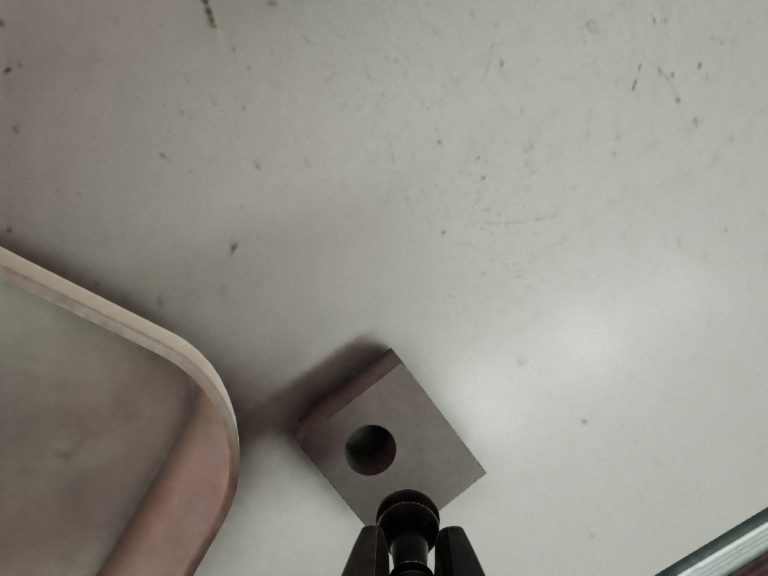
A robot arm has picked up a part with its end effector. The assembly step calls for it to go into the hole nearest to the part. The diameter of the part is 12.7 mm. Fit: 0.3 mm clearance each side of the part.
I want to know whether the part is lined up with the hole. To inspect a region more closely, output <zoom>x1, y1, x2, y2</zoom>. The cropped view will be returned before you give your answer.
<zoom>320, 336, 560, 576</zoom>
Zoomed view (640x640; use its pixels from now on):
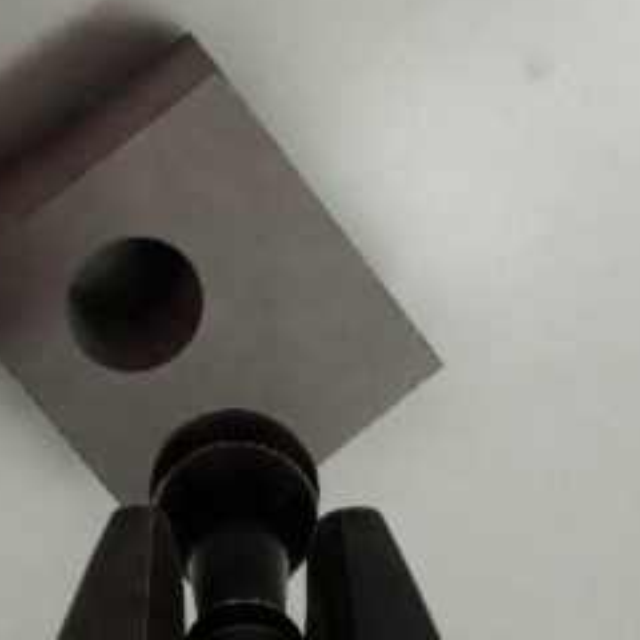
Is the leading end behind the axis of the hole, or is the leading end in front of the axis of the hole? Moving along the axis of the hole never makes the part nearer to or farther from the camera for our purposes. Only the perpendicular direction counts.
Behind
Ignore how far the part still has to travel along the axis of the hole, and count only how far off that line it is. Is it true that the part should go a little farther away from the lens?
No
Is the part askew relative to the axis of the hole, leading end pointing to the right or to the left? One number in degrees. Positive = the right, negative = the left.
11
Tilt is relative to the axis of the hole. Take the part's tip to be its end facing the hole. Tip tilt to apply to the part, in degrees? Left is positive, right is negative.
+11°
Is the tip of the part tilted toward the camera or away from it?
toward
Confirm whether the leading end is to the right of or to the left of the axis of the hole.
Right
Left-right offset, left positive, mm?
-3 mm
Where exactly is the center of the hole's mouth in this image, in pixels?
x=135, y=304
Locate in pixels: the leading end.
x=233, y=476
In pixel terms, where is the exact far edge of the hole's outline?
x=156, y=367
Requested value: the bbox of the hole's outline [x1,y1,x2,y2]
[65, 236, 203, 372]
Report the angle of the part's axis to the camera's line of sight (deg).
38 degrees
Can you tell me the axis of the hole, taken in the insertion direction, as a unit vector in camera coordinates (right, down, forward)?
[-0.14, -0.07, 0.99]
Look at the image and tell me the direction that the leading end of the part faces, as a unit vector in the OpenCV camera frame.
[0.00, -0.26, 0.97]
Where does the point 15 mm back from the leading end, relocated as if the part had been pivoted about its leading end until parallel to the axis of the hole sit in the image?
x=275, y=592
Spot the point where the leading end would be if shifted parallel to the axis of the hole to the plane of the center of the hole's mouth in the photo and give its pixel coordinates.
x=175, y=321
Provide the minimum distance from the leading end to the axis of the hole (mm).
4 mm
